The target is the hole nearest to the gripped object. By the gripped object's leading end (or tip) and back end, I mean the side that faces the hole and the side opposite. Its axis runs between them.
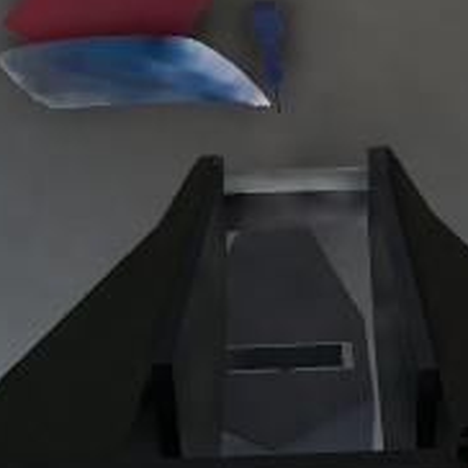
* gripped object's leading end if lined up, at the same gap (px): (271, 205)
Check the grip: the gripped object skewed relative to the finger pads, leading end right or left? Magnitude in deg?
0 deg
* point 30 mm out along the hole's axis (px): (272, 248)
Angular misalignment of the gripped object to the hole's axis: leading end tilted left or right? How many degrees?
right, 1 deg
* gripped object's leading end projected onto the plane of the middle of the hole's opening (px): (301, 372)
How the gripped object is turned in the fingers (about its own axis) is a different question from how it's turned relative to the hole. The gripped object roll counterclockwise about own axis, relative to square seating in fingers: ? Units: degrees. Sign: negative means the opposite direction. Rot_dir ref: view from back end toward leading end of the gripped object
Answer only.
0
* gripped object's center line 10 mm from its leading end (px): (299, 184)
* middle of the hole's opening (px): (274, 357)
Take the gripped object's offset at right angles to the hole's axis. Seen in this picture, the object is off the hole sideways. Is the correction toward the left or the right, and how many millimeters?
Toward the left, 6.0 mm
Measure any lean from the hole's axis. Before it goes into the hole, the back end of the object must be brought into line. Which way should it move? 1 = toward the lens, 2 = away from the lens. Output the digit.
2
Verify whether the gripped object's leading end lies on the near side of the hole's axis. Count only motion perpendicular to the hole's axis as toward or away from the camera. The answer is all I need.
yes
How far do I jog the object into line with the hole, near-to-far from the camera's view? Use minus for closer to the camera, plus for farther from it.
+4.8 mm
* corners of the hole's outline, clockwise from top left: (206, 349), (341, 343), (344, 366), (204, 372)
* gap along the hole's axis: 41.0 mm
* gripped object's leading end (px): (300, 218)
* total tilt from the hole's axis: 14 deg
